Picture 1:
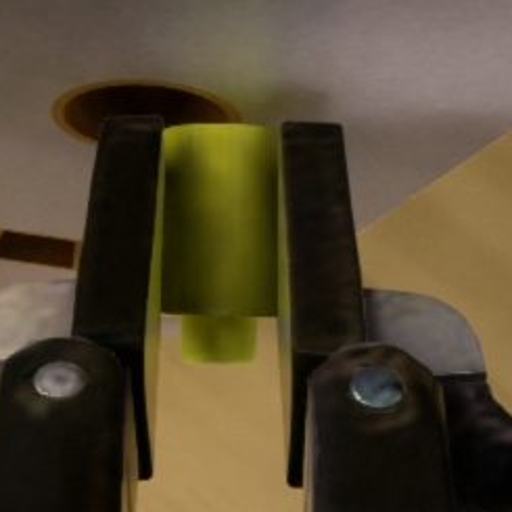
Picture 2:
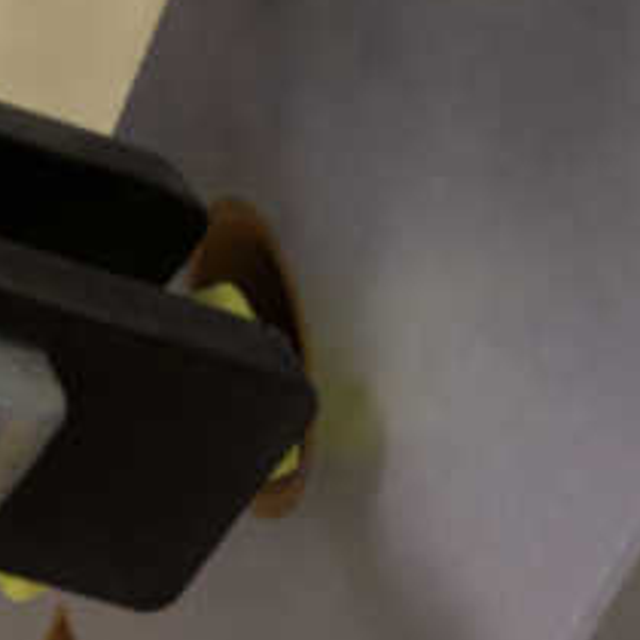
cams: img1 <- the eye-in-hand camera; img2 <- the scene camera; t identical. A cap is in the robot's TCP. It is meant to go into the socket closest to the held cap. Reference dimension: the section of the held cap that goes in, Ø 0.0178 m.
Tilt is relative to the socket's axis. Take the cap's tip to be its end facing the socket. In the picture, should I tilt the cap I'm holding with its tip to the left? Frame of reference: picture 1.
No
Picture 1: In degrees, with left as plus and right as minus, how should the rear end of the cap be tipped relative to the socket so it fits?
+2°
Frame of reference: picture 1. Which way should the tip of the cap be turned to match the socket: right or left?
Right
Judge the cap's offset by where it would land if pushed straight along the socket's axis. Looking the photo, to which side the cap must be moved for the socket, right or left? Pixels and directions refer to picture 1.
Left
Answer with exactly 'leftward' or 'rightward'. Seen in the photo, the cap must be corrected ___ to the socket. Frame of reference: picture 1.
leftward
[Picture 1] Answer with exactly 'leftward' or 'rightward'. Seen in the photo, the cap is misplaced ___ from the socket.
rightward
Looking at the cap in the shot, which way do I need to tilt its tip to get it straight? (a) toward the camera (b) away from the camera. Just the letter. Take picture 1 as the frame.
b
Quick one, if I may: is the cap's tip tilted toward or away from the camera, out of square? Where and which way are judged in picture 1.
Toward
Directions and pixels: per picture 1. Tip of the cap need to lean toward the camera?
No
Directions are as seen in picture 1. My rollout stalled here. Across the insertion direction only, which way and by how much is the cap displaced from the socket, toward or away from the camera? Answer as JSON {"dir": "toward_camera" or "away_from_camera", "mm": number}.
{"dir": "toward_camera", "mm": 8}
